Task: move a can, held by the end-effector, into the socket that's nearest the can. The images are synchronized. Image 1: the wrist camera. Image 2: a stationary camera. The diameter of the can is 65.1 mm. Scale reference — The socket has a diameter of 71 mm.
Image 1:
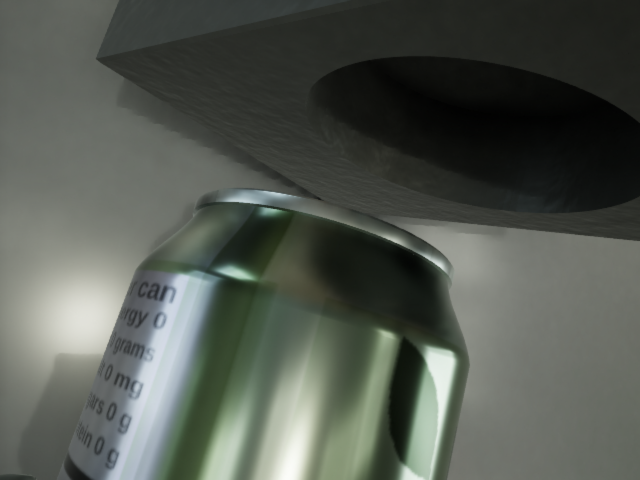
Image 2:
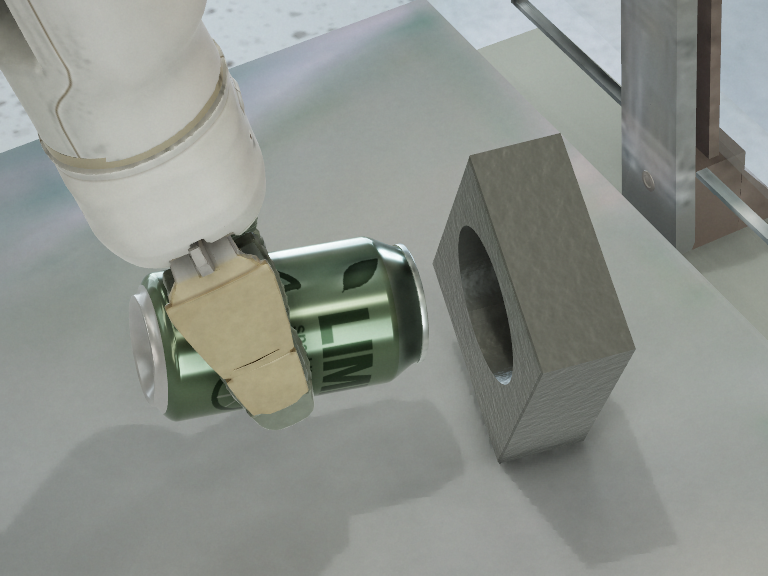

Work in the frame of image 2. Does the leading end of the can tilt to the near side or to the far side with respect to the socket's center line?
Far side
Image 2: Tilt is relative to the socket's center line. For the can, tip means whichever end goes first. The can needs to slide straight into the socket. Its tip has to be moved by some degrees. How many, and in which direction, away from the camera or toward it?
2.8 degrees, toward the camera.
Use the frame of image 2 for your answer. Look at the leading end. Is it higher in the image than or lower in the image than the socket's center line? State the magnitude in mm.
Higher, 8.9 mm
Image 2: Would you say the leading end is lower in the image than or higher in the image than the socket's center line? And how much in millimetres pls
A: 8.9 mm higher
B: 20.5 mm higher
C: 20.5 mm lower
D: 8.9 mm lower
A
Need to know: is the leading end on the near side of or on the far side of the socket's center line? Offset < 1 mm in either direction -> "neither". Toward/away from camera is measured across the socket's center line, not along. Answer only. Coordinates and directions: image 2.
Far side
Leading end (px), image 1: (323, 243)
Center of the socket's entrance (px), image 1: (465, 153)
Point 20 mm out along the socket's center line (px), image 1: (442, 242)
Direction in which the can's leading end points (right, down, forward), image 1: [0.27, -0.93, 0.25]
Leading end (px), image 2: (410, 303)
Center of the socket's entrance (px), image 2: (485, 305)
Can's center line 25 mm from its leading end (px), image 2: (356, 312)
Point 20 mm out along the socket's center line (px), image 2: (441, 316)
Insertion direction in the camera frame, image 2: [0.95, -0.24, 0.20]
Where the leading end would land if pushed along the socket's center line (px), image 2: (469, 288)
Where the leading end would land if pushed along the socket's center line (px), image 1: (360, 122)
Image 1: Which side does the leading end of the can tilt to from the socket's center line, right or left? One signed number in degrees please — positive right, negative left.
-1.4
